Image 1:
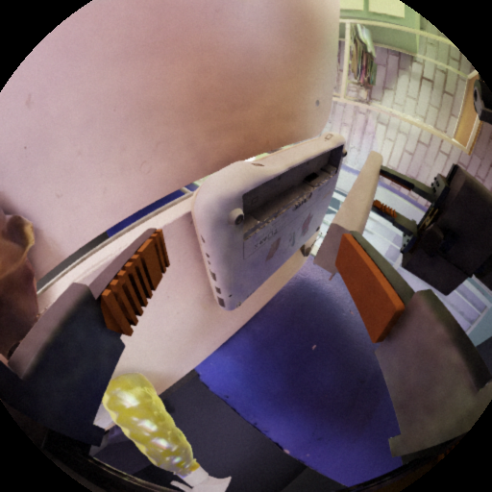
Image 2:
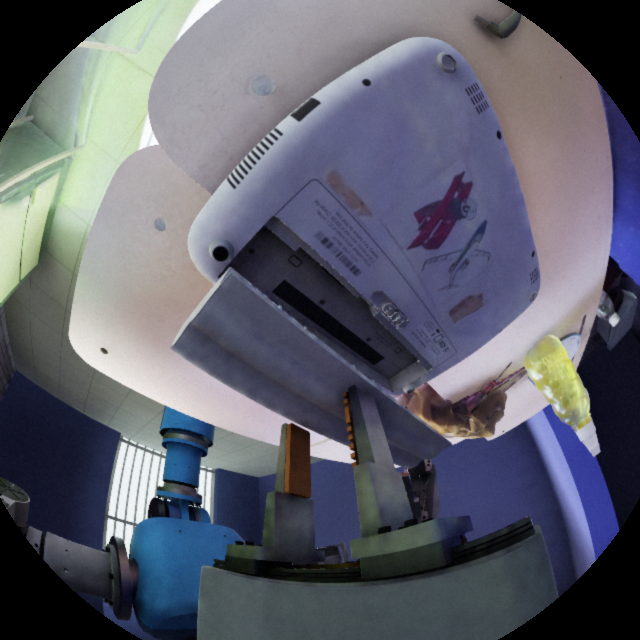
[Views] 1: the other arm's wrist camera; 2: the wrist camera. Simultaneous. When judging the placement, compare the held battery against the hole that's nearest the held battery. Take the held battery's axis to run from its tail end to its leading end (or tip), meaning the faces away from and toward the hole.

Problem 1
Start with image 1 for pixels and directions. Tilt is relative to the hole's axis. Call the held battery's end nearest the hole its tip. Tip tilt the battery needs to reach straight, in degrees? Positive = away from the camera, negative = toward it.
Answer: +8°
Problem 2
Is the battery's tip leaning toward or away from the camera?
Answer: It's leaning toward the camera.
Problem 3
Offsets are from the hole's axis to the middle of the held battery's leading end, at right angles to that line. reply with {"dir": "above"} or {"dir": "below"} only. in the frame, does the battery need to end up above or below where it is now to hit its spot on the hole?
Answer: {"dir": "below"}
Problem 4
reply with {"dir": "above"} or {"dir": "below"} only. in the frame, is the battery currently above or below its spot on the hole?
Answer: {"dir": "above"}
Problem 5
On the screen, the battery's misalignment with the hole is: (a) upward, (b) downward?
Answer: (a) upward
